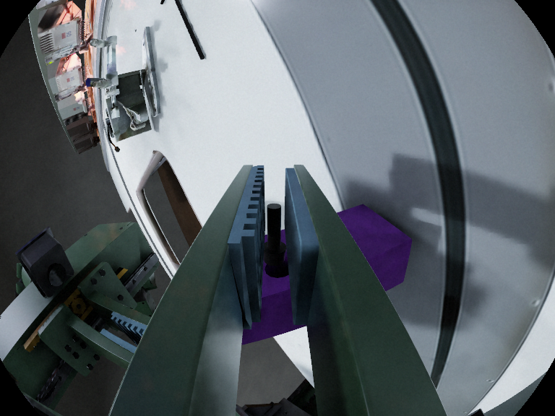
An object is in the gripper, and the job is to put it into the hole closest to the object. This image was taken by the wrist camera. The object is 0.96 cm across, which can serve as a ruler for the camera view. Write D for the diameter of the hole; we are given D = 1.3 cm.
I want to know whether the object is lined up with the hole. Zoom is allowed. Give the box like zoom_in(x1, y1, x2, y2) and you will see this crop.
zoom_in(220, 180, 350, 310)
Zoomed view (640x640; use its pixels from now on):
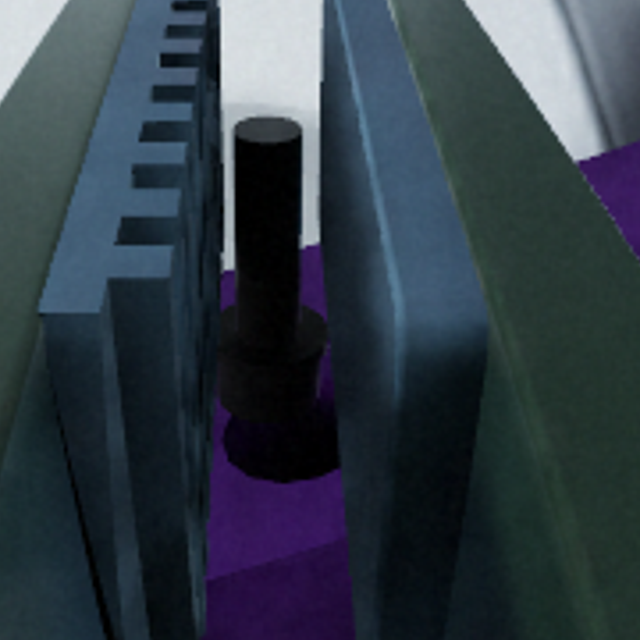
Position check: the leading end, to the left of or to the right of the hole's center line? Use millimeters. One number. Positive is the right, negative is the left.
-2
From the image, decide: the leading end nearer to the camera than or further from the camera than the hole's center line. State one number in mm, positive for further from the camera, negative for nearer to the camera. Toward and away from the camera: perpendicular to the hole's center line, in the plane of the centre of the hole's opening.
0
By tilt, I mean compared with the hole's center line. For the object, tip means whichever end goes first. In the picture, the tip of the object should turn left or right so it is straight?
right
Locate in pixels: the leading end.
(268, 391)
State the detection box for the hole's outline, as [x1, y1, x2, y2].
[222, 377, 376, 482]
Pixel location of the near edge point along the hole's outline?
(313, 479)
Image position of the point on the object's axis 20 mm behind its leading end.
(267, 167)
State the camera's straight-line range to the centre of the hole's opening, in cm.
9.0 cm
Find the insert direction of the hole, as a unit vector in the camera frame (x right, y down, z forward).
[0.19, 0.88, 0.44]
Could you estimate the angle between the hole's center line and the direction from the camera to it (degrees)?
49°
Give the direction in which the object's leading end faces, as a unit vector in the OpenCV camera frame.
[-0.01, 0.92, 0.40]
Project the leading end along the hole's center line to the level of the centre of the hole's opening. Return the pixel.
(278, 429)
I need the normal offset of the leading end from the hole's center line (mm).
2 mm
